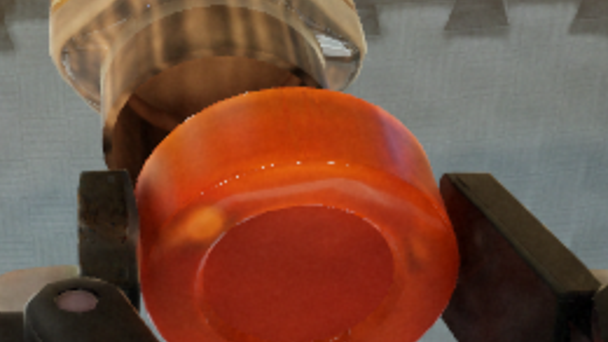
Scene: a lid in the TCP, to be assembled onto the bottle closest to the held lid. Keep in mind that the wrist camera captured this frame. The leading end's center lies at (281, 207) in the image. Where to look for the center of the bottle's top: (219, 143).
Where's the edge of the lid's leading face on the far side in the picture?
(297, 311)
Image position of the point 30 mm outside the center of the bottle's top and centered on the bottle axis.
(240, 290)
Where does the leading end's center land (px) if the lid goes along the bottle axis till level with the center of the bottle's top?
(269, 149)
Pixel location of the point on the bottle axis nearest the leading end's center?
(227, 201)
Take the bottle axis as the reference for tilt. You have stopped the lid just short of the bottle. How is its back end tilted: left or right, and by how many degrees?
Right, 1.5°
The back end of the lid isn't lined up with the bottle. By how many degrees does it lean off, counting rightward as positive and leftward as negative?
+1.5°
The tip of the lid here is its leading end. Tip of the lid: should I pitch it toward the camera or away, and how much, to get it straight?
Toward, 1.7°
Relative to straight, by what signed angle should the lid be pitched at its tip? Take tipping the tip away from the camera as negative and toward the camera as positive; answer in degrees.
+1.7°
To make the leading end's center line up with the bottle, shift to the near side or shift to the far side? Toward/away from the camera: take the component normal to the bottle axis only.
Near side
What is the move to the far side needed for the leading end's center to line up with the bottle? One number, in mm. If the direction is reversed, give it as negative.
-3
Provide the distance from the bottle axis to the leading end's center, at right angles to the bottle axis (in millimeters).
8 mm
